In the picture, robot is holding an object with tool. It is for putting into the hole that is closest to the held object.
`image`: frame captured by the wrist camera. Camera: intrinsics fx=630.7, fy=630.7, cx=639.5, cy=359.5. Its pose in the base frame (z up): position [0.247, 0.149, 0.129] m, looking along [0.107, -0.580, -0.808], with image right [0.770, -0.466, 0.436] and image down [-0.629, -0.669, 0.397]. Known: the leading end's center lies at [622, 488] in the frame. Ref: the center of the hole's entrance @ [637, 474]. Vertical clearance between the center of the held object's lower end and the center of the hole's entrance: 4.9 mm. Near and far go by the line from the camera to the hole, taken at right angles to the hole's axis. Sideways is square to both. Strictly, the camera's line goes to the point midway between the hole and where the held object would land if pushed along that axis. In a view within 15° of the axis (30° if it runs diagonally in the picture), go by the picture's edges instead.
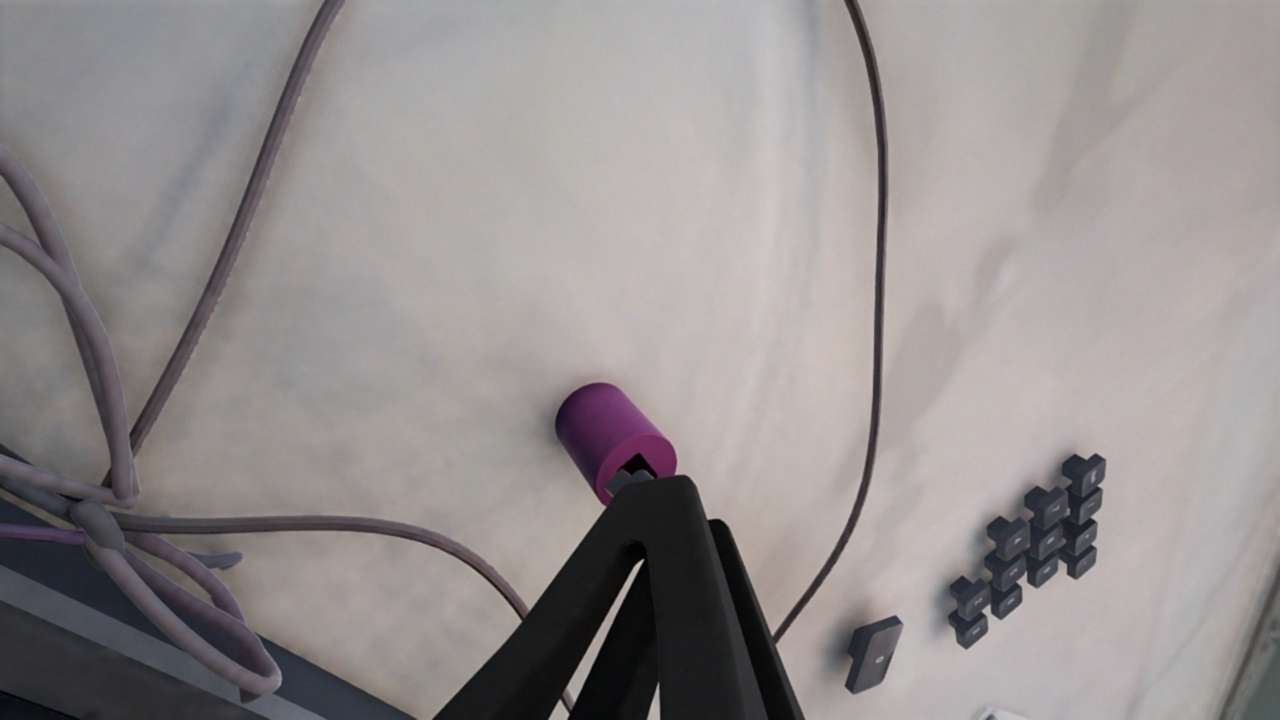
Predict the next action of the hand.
Tilt the object's rear end 9° left, pivoting on its leading end. Shift the object 4 mm right and 4 mm farther from the camera. Then slide it straight in.
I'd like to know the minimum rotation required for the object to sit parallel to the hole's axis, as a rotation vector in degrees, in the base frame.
[0, -9, 0]
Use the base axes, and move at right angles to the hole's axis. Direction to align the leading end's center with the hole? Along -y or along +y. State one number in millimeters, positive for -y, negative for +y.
4
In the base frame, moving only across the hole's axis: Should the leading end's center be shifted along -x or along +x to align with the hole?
+x
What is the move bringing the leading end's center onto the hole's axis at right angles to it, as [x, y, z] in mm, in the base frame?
[4.2, -4.3, 0.0]
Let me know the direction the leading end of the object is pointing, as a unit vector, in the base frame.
[-0.15, 0.00, -0.99]
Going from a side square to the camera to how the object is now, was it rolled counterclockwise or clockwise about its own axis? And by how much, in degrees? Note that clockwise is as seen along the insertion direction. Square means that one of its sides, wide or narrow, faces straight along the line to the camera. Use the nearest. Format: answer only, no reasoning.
5° clockwise
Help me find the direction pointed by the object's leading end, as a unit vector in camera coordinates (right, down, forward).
[-0.55, -0.29, 0.78]
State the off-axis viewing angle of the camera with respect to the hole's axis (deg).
43
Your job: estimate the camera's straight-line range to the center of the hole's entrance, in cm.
14.2 cm
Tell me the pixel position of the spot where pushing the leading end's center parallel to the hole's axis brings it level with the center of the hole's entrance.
[613, 475]
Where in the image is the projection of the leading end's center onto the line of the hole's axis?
[647, 486]
